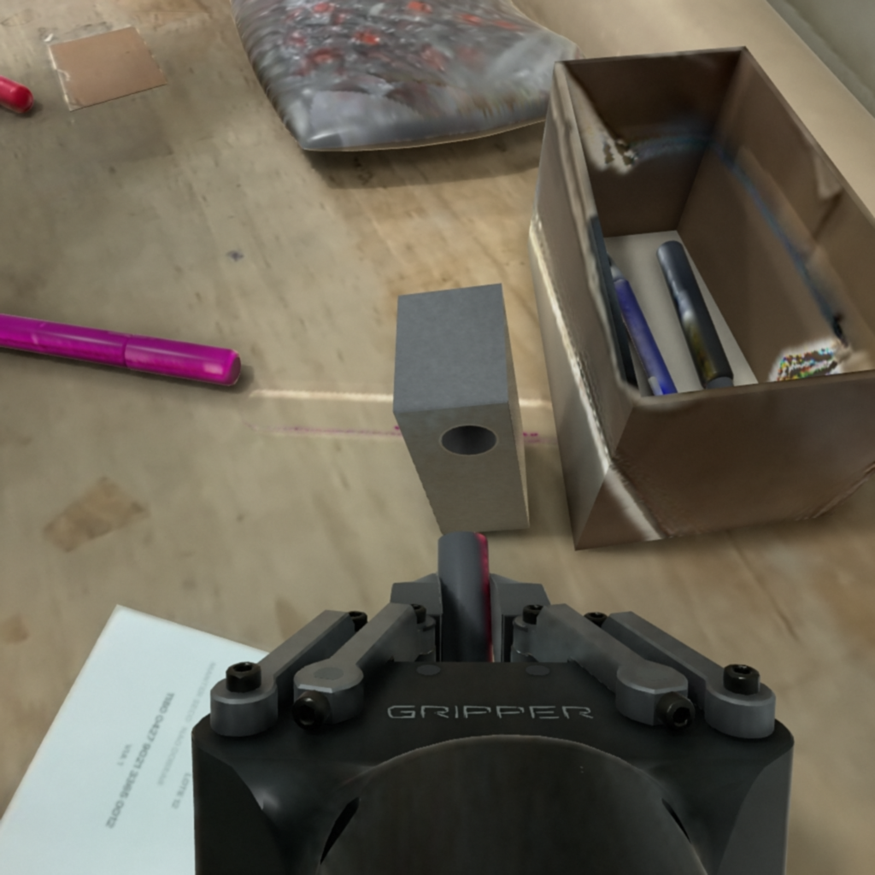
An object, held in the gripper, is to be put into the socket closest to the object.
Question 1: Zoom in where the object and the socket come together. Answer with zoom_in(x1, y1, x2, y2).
zoom_in(250, 360, 630, 740)
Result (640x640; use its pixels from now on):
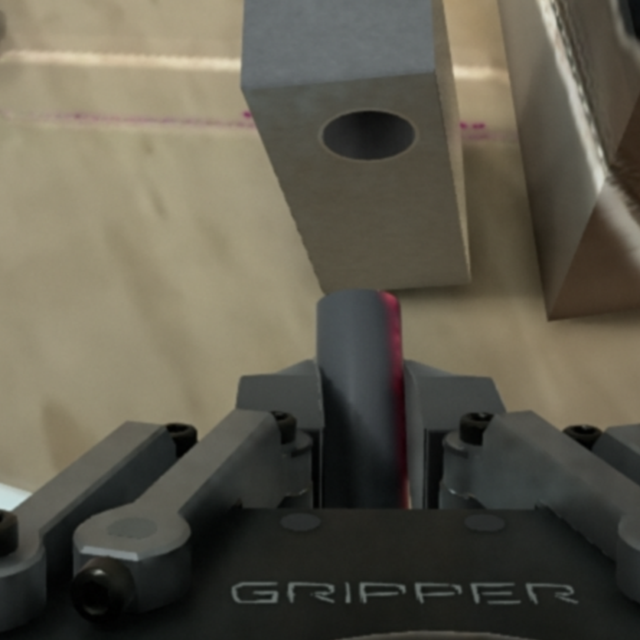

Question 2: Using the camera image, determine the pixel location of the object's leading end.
(358, 307)

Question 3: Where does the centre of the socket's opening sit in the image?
(368, 136)

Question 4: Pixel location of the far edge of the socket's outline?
(368, 160)

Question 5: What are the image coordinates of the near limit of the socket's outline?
(368, 110)

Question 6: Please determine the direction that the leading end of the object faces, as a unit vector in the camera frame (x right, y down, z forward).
[0.00, -0.83, 0.55]

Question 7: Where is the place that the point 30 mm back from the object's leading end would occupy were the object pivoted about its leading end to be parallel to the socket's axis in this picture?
(360, 473)

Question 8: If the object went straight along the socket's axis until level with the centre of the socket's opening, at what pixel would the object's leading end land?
(355, 136)
